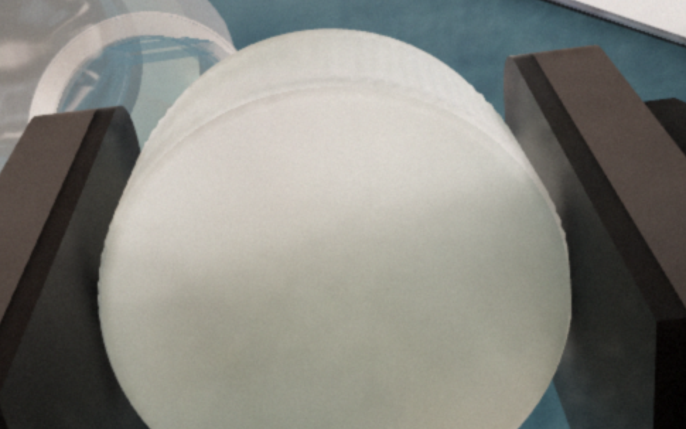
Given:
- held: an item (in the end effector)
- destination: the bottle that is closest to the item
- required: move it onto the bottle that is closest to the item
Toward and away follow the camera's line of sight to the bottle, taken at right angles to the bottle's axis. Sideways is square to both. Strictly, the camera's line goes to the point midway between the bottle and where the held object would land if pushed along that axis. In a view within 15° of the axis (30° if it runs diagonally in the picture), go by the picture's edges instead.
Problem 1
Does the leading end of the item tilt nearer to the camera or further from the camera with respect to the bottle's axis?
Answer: Further
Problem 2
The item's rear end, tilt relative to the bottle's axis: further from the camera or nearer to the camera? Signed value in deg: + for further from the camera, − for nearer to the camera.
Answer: -13.0
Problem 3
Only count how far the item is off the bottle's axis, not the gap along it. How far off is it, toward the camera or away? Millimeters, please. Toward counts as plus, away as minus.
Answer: -1.7 mm
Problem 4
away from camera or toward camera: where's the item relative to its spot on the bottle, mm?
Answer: away from camera, 1.7 mm
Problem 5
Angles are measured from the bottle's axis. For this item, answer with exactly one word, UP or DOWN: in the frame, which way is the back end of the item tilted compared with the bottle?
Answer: DOWN
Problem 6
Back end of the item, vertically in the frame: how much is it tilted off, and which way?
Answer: 19.4°, down
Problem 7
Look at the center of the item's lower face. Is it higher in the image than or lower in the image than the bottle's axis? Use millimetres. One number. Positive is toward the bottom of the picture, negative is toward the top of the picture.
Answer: -1.1
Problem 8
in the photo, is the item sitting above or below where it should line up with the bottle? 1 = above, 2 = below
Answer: 1
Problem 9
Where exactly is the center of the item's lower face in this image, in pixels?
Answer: (329, 216)
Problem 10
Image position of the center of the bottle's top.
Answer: (185, 151)
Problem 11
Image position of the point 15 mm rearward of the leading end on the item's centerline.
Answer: (334, 303)
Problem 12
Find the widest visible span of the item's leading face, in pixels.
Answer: 382 px
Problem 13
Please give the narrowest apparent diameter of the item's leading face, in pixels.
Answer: 353 px
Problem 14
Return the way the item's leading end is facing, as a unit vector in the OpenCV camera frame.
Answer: [-0.01, -0.33, 0.95]
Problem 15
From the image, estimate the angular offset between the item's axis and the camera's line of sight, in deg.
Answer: 22.6°
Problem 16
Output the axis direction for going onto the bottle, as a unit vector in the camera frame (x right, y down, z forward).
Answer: [-0.37, -0.14, 0.92]
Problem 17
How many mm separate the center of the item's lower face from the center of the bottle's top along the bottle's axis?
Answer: 38.5 mm
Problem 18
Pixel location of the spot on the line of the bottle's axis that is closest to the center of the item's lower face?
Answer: (306, 219)
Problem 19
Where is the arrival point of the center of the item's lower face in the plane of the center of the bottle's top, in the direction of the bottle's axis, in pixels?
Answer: (202, 149)
